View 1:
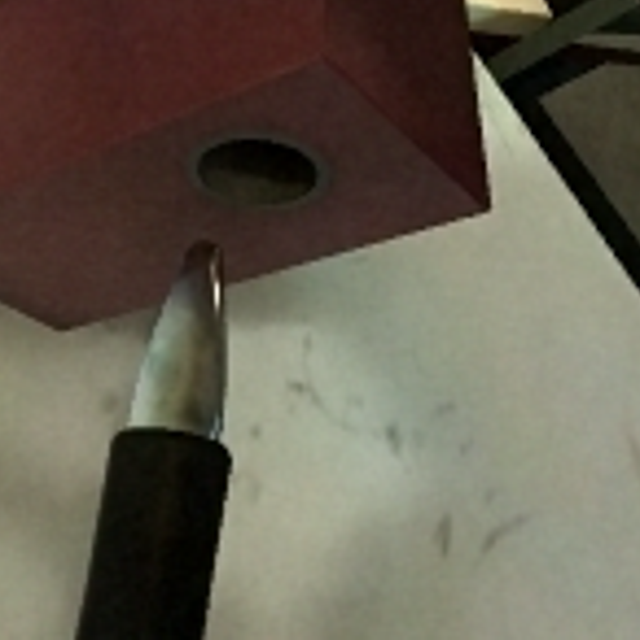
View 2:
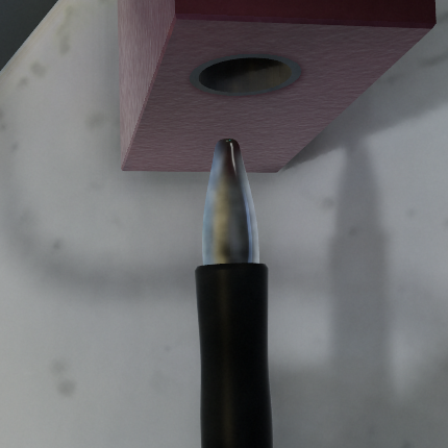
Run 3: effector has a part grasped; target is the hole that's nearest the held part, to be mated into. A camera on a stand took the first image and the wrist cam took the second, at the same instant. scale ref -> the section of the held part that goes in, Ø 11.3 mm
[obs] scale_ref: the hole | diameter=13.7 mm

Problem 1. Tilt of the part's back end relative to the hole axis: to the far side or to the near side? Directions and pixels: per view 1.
far side
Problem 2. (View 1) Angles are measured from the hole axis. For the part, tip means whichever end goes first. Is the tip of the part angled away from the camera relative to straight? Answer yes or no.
no
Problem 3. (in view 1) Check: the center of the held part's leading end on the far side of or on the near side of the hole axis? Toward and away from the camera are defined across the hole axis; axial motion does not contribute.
far side
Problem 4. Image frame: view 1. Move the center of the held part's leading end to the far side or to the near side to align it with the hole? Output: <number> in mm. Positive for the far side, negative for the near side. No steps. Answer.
-1.7
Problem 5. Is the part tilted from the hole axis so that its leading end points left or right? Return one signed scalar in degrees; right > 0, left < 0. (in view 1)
2
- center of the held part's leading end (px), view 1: [206, 245]
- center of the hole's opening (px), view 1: [257, 173]
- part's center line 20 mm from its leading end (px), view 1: [171, 455]
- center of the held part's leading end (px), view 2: [226, 140]
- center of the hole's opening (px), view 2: [244, 76]
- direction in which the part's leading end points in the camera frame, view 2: [-0.04, -1.00, -0.01]
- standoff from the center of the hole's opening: 8.3 mm
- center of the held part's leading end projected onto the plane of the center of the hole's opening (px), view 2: [225, 87]
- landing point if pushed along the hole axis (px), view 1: [215, 176]
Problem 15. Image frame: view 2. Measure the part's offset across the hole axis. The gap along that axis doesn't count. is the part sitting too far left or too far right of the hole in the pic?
too far left
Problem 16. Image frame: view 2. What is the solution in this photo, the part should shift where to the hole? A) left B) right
B
